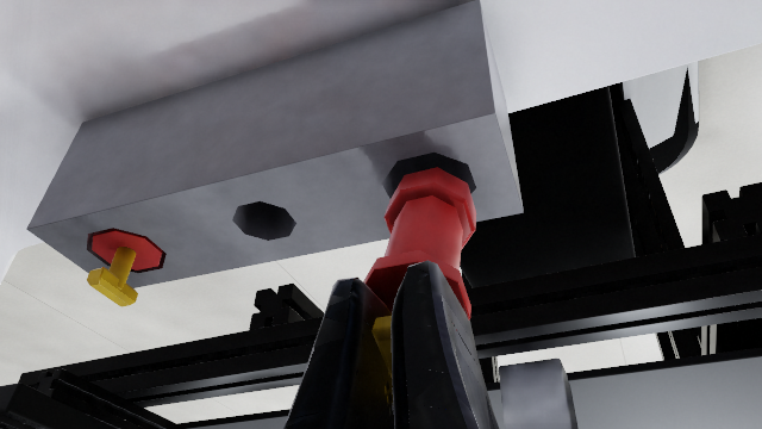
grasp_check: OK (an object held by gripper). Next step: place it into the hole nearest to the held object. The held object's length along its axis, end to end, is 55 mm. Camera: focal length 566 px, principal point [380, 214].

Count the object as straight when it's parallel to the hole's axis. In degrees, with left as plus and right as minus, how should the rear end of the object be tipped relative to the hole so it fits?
-6°
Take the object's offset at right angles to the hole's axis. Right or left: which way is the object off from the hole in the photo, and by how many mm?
Right, 0.8 mm
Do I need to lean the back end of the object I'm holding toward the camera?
No.
